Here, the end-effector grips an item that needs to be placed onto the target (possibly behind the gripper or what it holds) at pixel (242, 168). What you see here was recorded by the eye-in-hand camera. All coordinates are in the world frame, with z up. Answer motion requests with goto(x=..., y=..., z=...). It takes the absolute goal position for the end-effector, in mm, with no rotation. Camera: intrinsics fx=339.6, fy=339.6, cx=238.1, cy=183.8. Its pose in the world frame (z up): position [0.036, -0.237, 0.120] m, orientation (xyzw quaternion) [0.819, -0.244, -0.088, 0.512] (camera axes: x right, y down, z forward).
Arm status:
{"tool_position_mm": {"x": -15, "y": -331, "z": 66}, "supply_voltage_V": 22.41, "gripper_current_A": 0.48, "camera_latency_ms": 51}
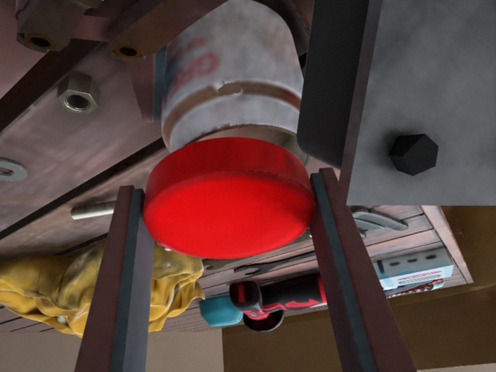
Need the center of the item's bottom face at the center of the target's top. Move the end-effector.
goto(x=-10, y=-334, z=57)
